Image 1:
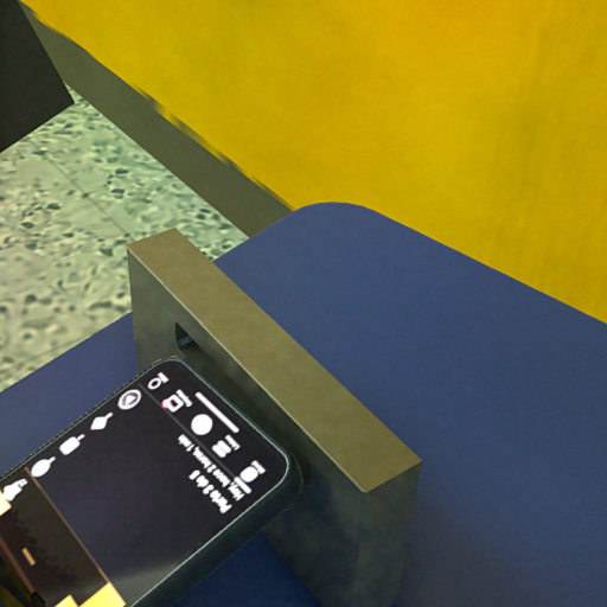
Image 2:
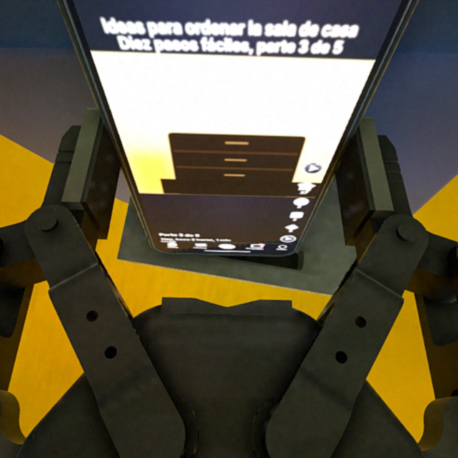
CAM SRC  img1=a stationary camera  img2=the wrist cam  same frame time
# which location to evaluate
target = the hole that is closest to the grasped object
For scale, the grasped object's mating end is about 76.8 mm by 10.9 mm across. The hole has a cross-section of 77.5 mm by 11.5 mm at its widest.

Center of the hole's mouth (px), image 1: [237, 400]
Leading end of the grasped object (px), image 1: [241, 410]
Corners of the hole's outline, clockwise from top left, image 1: [174, 320], [311, 465], [309, 491], [176, 345]
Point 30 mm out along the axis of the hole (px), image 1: [154, 439]
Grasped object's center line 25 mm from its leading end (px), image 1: [177, 461]
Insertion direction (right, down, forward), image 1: [0.81, -0.34, 0.48]
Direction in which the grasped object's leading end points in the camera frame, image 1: [0.76, -0.58, 0.29]
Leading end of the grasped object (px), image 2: [224, 247]
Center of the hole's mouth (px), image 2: [233, 248]
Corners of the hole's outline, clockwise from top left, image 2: [166, 226], [305, 249], [302, 270], [162, 247]
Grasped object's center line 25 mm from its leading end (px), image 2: [225, 226]
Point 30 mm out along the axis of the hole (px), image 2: [236, 241]
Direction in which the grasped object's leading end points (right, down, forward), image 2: [-0.03, 0.45, 0.89]
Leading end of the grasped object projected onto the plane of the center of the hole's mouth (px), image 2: [224, 248]
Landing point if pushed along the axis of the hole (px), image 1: [246, 408]
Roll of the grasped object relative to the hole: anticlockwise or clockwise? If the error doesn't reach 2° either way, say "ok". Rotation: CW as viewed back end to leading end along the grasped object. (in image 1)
Anticlockwise
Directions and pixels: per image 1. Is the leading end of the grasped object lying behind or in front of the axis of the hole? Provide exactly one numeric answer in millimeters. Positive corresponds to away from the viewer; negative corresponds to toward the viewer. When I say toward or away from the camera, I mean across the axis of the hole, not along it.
-3.9
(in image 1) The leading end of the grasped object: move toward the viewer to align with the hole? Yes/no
No
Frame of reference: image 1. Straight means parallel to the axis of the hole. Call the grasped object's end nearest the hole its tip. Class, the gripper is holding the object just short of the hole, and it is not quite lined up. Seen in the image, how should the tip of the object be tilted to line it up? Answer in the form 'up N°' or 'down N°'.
down 13°
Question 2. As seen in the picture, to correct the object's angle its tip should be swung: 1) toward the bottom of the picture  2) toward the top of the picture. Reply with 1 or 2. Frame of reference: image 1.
1
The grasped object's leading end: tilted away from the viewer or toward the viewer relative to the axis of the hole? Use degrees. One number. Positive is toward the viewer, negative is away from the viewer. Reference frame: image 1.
12
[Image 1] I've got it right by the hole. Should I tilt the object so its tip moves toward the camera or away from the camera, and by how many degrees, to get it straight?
Tip away from the camera, 12°
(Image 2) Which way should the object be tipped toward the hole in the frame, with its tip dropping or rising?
rising
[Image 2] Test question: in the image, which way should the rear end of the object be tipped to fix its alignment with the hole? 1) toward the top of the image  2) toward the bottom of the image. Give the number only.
2
